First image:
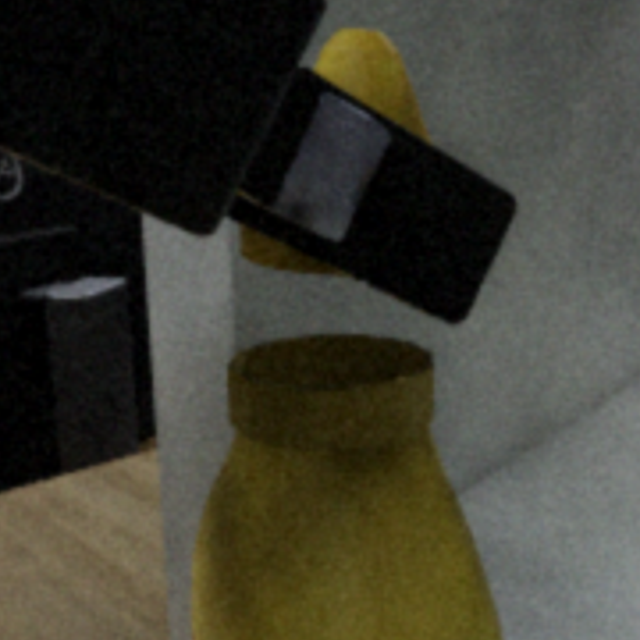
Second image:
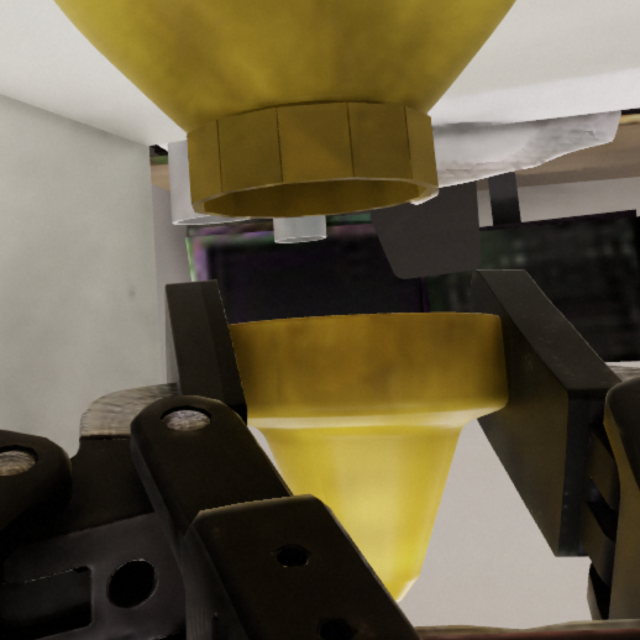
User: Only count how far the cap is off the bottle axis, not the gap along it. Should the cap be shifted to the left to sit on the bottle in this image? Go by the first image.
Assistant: Yes
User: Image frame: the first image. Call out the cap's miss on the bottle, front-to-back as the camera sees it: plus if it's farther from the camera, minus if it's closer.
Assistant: +7.4 mm
